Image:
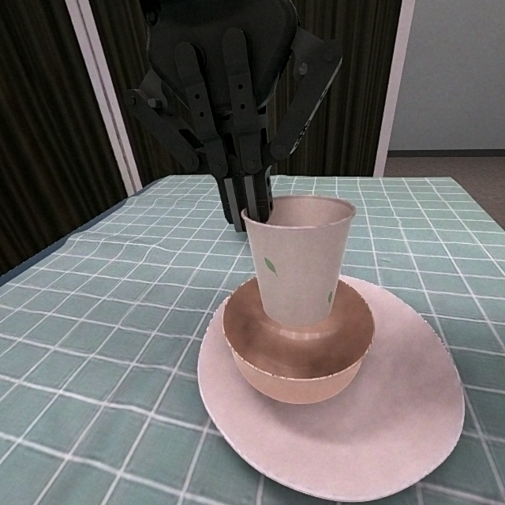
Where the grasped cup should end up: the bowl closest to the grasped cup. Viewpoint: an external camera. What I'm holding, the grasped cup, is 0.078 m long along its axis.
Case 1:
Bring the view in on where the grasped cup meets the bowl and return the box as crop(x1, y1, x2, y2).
crop(120, 170, 400, 450)
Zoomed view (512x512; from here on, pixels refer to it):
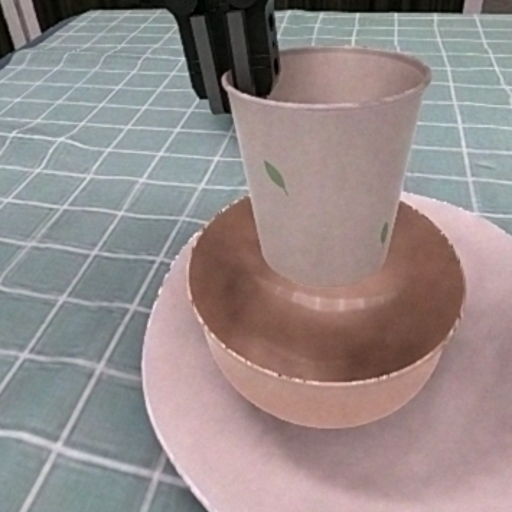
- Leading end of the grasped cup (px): (323, 250)
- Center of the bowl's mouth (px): (320, 260)
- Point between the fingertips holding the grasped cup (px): (238, 87)
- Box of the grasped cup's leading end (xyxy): [262, 217, 385, 290]
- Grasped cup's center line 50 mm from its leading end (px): (323, 141)
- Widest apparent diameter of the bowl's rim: 273 px
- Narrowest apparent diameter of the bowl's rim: 199 px
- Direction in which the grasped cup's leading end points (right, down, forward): [0.06, 0.90, 0.42]
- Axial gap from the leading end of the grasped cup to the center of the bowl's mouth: 7.0 mm
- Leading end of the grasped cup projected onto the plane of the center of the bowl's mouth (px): (322, 262)
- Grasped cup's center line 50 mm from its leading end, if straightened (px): (325, 150)

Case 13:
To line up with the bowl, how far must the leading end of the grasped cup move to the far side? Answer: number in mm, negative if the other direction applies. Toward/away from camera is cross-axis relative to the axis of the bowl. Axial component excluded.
0.8

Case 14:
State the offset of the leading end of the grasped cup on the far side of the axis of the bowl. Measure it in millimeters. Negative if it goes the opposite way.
-0.8

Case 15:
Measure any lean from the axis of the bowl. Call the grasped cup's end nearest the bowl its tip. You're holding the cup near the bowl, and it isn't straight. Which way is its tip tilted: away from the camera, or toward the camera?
toward

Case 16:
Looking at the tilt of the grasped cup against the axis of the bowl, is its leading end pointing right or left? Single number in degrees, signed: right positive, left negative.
1
